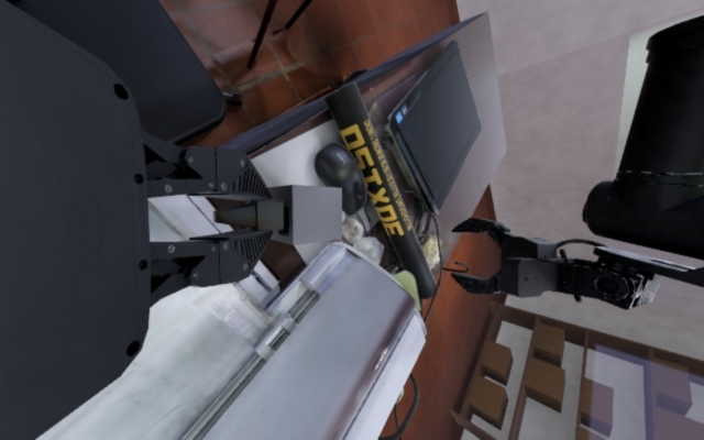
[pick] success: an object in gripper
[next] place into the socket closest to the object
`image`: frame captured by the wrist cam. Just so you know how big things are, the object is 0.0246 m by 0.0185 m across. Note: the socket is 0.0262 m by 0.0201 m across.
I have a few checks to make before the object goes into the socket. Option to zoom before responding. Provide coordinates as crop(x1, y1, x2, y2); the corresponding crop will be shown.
crop(210, 140, 330, 260)
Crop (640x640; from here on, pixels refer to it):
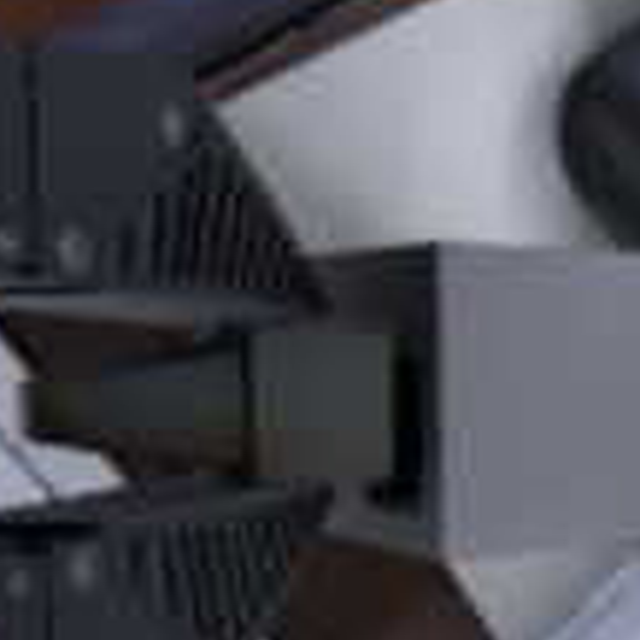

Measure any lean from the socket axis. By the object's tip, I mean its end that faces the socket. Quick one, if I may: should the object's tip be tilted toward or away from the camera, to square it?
Away

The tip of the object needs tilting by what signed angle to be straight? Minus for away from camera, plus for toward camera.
-4°

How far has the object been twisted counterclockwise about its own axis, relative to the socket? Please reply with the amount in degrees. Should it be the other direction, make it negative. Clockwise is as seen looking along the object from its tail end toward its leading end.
-2

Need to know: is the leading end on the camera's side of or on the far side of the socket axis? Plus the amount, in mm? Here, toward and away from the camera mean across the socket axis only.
Camera's side, 4 mm

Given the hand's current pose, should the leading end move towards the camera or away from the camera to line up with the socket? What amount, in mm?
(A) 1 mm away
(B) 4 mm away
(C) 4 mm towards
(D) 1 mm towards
B

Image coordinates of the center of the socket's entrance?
[391, 434]

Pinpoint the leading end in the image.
[369, 398]

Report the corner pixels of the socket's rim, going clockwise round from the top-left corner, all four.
[363, 355], [419, 357], [421, 519], [365, 506]

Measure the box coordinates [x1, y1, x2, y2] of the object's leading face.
[347, 320, 393, 481]

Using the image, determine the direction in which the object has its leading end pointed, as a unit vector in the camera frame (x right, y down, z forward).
[0.78, -0.05, 0.63]

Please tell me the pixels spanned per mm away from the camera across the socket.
2.8

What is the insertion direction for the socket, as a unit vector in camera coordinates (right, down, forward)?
[0.73, -0.04, 0.68]

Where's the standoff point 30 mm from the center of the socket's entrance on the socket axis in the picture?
[205, 444]

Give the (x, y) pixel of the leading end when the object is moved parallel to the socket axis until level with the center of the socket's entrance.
[400, 397]

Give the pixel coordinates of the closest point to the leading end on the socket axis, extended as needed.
[360, 436]
